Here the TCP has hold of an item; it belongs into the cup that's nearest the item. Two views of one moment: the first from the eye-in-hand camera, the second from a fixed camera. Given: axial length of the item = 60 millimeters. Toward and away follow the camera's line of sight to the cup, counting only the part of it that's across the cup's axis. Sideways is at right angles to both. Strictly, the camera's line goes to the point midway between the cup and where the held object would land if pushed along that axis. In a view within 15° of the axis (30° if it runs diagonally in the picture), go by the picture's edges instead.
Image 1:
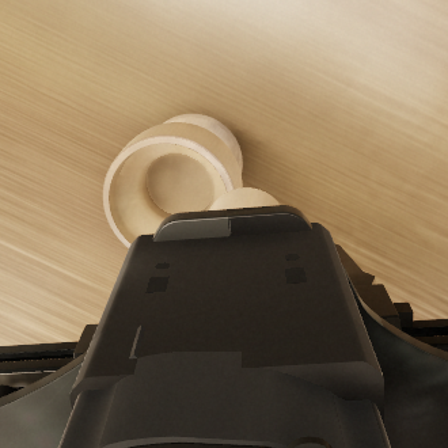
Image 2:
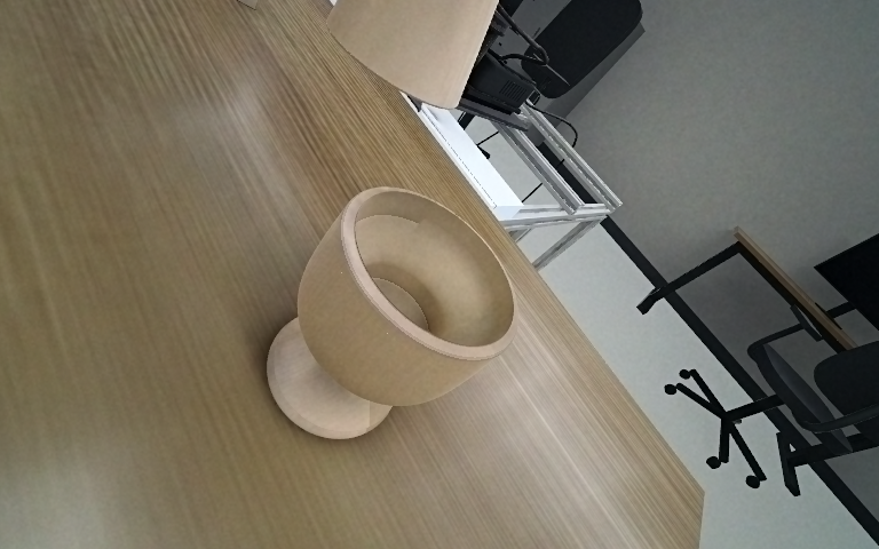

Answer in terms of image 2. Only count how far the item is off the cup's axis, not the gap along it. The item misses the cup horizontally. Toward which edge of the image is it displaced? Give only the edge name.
left
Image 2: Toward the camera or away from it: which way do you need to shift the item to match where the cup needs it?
Toward
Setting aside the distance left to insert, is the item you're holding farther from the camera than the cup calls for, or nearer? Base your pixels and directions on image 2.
Farther
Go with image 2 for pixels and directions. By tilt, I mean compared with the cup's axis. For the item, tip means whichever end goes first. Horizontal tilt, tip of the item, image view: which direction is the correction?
Left
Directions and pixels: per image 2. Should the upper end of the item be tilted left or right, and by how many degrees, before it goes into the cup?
Right, 4 degrees
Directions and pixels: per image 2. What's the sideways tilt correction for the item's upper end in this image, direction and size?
Right, 4°
